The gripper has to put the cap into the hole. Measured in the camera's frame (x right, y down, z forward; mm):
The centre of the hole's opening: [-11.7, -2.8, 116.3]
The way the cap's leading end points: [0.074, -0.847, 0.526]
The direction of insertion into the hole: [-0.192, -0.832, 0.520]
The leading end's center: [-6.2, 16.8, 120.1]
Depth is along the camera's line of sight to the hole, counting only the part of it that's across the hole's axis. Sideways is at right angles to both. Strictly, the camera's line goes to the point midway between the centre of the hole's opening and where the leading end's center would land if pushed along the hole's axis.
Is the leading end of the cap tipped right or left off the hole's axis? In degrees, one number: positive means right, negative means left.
15

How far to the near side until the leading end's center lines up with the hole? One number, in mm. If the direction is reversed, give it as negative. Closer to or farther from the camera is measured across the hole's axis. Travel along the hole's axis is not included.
13.6

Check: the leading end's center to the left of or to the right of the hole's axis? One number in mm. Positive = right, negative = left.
2.4
